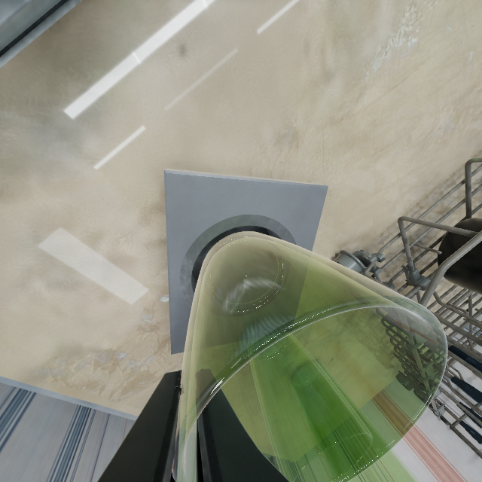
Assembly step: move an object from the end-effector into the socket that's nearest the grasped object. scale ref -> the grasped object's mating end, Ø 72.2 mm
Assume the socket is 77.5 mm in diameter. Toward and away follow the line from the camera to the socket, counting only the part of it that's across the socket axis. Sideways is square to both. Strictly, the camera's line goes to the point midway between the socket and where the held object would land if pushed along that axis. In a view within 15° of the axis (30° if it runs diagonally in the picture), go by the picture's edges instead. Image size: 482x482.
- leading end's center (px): (244, 271)
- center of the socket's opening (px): (244, 275)
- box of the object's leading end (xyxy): [200, 230, 283, 308]
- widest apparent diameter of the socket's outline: 105 px
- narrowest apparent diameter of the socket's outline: 85 px
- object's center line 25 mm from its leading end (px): (255, 291)
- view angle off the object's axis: 32°
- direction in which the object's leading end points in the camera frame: [-0.25, -0.31, 0.92]
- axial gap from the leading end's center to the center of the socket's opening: 3.5 mm
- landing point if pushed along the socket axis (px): (242, 269)
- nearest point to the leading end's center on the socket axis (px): (246, 277)
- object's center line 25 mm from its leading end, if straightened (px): (257, 292)
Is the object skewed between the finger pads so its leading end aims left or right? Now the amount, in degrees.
2° left
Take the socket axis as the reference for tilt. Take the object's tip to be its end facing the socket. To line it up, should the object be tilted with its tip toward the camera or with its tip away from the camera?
Tilt it 4° with its tip toward the camera.
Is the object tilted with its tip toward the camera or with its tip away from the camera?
It's tilted 4° with its tip away from the camera.
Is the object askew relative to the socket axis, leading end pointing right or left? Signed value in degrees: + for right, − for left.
1
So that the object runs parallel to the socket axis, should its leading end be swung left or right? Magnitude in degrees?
1° left
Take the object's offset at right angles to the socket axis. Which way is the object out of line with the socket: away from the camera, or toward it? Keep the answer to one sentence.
It is out of line toward the camera.
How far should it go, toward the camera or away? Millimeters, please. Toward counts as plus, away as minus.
-5.3 mm
